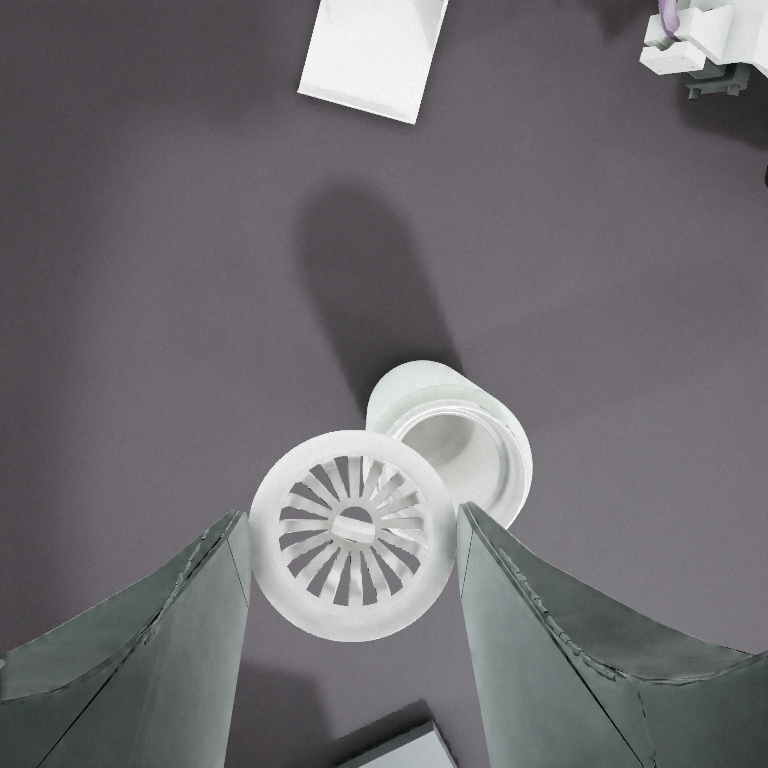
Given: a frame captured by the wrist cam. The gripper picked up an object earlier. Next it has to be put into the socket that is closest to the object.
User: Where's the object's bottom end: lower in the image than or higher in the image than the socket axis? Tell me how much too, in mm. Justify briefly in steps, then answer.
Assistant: Leading end at (355, 523), socket at (452, 479)
Gap along the axis ≈ 80.4 mm
Pushed straight in, it lands at (361, 456)
Its miss has a component of 23.3 px toward the top of the picture
Scale that way ≈ 2.97 px/mm
Offset = 23.3 / 2.97 = 7.8 mm
Answer: higher, 7.8 mm
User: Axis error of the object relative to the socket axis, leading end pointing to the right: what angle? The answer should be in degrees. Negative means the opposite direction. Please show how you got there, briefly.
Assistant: Leading end at (355, 523)
10 mm back along its center line: (353, 530)
If it were straight, that would be at (353, 536)
The difference has a component of 0.2 px to the left
At about 4.75 px/mm, that's 0.2 / 4.75 = 0.0 mm
Its rear end leans asin(0.0 / 10) = 0° that way
Answer: 0
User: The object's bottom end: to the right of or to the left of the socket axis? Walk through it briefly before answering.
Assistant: Leading end at (355, 523), socket at (452, 479)
Gap along the axis ≈ 80.4 mm
Pushed straight in, it lands at (361, 456)
Its miss has a component of 91.2 px to the left
Scale that way ≈ 3.01 px/mm
Offset = 91.2 / 3.01 = 30.3 mm
Answer: left
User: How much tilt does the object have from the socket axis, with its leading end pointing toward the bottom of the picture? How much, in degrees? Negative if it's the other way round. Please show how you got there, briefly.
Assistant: Leading end at (355, 523)
10 mm back along its center line: (353, 530)
If it were straight, that would be at (353, 536)
The difference has a component of 6.2 px toward the top of the picture
At about 4.64 px/mm, that's 6.2 / 4.64 = 1.3 mm
Its rear end leans asin(1.3 / 10) = 7° that way, so its leading end points toward the bottom of the picture
Answer: 7
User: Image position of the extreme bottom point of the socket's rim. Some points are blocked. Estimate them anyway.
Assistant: (452, 549)
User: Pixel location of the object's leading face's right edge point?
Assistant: (423, 523)
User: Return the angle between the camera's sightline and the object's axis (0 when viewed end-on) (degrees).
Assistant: 8°
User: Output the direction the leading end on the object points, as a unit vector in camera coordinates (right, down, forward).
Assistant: [-0.01, 0.04, 1.00]
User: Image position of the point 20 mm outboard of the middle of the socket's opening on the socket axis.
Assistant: (459, 493)
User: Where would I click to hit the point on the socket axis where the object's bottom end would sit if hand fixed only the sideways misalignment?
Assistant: (489, 557)
